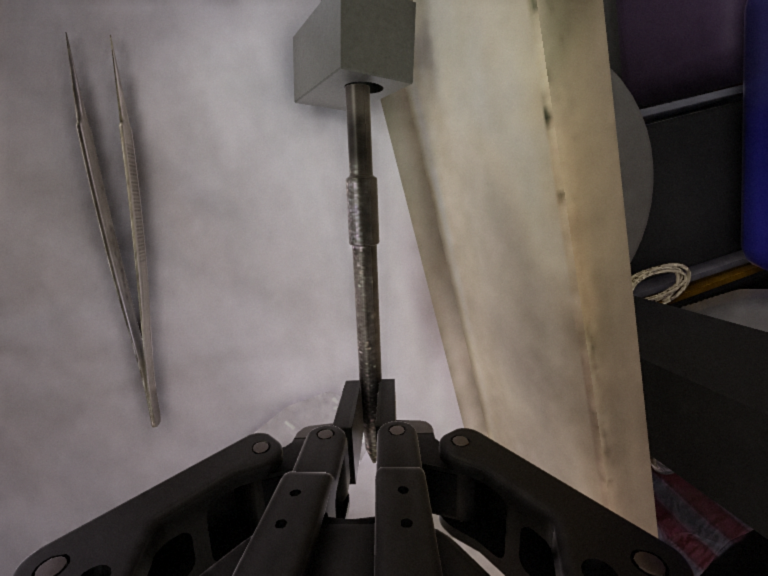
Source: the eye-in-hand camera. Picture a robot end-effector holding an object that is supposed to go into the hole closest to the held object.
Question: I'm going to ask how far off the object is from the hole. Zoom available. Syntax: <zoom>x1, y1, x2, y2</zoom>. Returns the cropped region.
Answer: <zoom>300, 50, 430, 180</zoom>
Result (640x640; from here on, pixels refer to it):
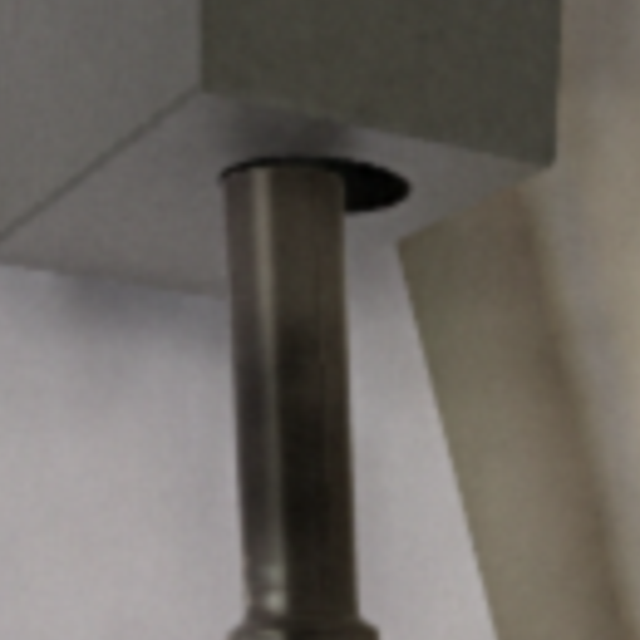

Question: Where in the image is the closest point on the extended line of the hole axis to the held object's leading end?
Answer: (314, 208)

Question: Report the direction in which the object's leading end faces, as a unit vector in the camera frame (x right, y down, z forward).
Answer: [-0.03, -0.97, -0.25]

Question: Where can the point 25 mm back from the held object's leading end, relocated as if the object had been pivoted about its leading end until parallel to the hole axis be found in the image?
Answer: (278, 559)

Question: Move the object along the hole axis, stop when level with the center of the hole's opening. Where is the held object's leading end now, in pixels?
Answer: (282, 157)

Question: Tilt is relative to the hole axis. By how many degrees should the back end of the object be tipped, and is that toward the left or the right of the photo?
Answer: 3°, toward the left.

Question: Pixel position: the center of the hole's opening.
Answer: (314, 186)

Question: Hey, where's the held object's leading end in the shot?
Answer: (281, 180)

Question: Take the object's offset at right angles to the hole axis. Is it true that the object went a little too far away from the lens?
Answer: No

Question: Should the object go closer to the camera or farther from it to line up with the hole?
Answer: Farther

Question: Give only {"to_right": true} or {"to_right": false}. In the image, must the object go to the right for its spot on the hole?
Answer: {"to_right": true}

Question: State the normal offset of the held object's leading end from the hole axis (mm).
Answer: 6.8 mm
